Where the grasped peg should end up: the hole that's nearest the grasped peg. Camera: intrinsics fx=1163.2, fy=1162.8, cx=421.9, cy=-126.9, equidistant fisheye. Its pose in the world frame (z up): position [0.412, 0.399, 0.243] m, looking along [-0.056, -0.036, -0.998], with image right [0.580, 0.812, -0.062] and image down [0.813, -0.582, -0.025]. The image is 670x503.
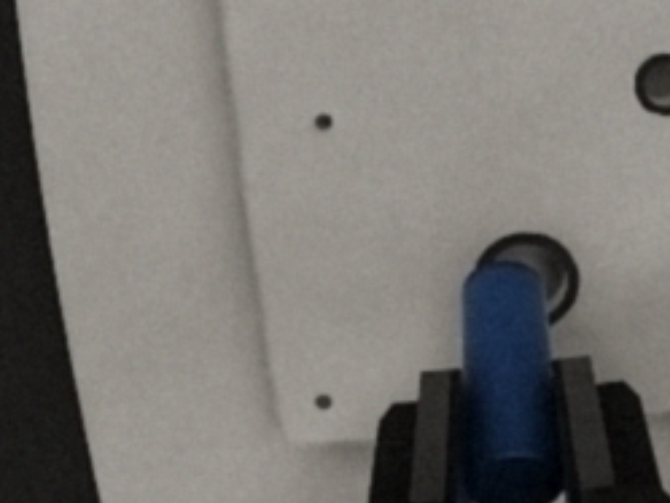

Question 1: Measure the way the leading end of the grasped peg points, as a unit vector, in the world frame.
[-0.32, 0.17, -0.93]

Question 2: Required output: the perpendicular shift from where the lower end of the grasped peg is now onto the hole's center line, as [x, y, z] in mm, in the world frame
[4.9, 2.4, 0.0]

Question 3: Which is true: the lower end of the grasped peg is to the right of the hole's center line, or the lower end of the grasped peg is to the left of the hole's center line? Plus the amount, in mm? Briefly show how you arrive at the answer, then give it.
Leading end at (502, 290), hole at (526, 283)
Gap along the axis ≈ 12.3 mm
Pushed straight in, it lands at (502, 271)
Its miss has a component of 23.2 px to the left
Scale that way ≈ 4.94 px/mm
Offset = 23.2 / 4.94 = 4.7 mm
Answer: Left, 4.7 mm

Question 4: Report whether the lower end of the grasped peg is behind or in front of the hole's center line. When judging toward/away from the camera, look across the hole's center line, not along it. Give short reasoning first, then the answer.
Leading end at (502, 290), hole at (526, 283)
Gap along the axis ≈ 12.3 mm
Pushed straight in, it lands at (502, 271)
Its miss has a component of 13.1 px toward the viewer
Scale that way ≈ 4.59 px/mm
Offset = 13.1 / 4.59 = 2.9 mm
Answer: In front

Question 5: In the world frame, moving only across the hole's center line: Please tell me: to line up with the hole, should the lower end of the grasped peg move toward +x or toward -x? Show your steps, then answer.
Move to the right ≈ 4.7 mm, along [0.53, 0.85, 0.00]
Move away from the viewer ≈ 2.9 mm, along [0.85, -0.53, 0.00]
x: 4.7 × 0.53 + 2.9 × 0.85 = 5.0 mm
Answer: +x

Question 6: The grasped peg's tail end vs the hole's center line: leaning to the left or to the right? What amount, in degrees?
Right, 1°

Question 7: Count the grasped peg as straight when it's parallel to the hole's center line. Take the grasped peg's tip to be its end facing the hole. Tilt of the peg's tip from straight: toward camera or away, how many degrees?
Toward, 21°

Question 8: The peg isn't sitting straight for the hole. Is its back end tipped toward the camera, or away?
Away
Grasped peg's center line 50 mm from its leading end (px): (516, 485)
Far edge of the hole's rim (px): (527, 321)
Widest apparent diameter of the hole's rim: 83 px
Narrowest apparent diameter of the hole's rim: 76 px
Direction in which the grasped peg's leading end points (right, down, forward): [0.01, -0.33, 0.94]
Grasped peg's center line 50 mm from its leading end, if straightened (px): (504, 395)
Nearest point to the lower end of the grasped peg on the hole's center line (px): (527, 303)
